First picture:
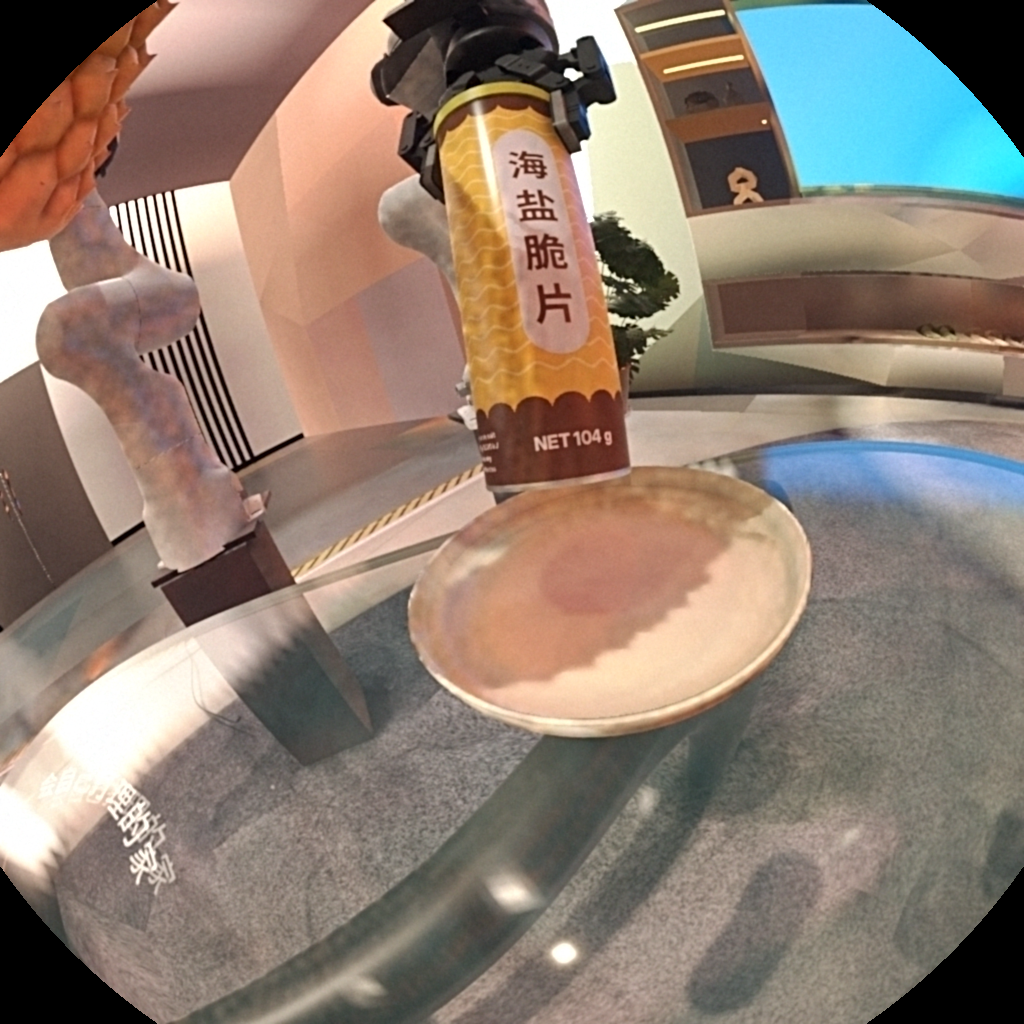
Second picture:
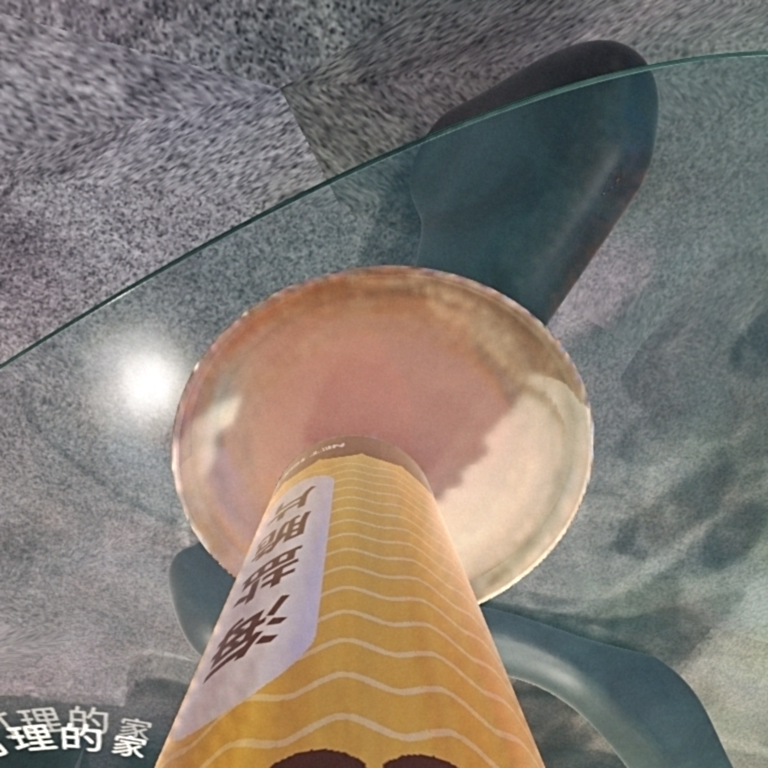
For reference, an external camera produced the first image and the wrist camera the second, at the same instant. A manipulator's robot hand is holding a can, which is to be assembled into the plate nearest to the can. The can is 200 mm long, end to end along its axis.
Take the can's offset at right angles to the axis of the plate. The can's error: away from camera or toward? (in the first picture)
Away from the camera.
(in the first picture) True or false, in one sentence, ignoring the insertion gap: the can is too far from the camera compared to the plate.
True, it is too far from the camera.
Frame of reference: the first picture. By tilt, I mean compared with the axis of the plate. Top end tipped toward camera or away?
away
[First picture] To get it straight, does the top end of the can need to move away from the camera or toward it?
Toward
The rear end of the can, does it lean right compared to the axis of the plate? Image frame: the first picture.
yes
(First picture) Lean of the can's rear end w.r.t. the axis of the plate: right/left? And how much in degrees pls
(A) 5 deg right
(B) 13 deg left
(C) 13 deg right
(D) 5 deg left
A
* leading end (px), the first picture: x=558, y=479
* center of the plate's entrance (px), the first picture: x=602, y=549
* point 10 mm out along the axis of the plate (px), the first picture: x=599, y=531
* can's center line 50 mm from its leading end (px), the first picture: x=543, y=372
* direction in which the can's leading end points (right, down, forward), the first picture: [0.14, 0.98, 0.15]
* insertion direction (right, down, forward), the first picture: [0.26, 0.87, 0.42]
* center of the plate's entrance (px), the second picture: x=385, y=472
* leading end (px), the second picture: x=353, y=515
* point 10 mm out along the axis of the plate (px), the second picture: x=386, y=484
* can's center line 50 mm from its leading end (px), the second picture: x=352, y=566
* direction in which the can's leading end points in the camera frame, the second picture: [-0.05, -0.13, 0.99]
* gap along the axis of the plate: 37 mm
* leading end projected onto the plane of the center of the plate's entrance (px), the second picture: x=353, y=465
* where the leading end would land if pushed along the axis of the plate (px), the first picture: x=574, y=546
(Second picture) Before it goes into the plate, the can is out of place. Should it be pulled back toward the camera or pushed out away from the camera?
Pushed out
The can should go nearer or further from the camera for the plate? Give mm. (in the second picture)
Further, 5 mm.
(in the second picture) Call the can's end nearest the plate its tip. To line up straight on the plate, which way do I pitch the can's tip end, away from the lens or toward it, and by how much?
Toward the lens, 18°
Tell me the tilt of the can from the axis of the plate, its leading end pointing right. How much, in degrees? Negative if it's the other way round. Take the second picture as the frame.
-1
